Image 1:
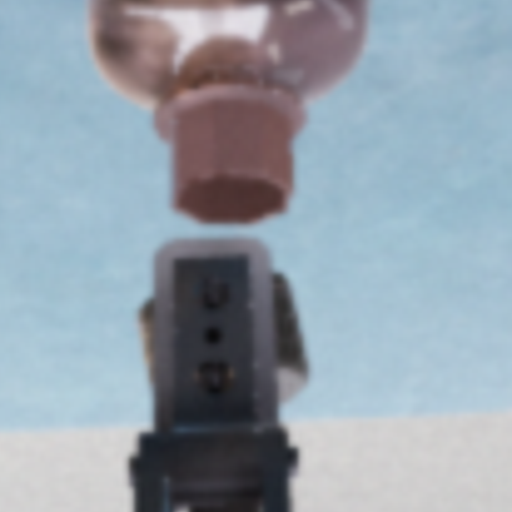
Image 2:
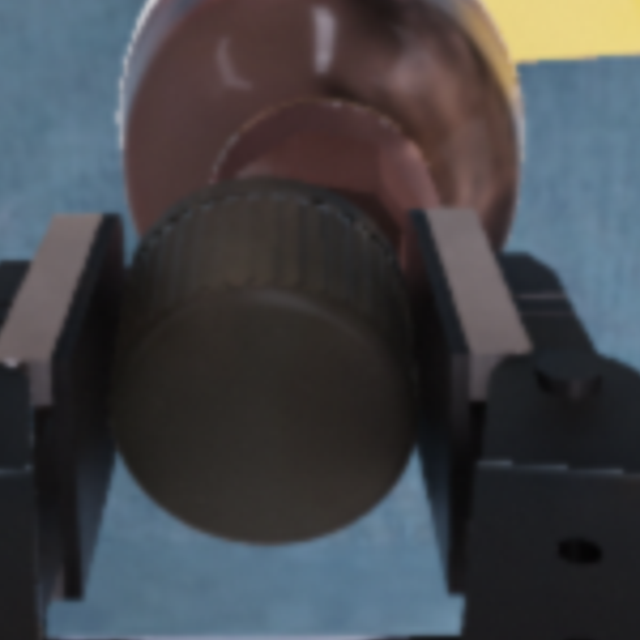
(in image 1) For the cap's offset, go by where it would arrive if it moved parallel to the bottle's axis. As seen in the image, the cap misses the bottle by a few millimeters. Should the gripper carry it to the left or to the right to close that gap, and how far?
To the right, 3.8 mm
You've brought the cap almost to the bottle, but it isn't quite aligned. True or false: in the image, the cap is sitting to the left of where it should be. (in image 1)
True
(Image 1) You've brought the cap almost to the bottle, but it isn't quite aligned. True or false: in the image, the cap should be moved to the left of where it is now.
False
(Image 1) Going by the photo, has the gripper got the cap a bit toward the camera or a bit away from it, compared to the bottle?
A bit away from the camera, 6.5 mm.
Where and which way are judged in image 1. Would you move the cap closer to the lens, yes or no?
Yes
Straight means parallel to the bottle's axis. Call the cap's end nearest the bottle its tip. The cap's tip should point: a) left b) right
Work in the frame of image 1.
b
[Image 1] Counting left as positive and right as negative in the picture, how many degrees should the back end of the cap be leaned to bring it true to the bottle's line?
11°
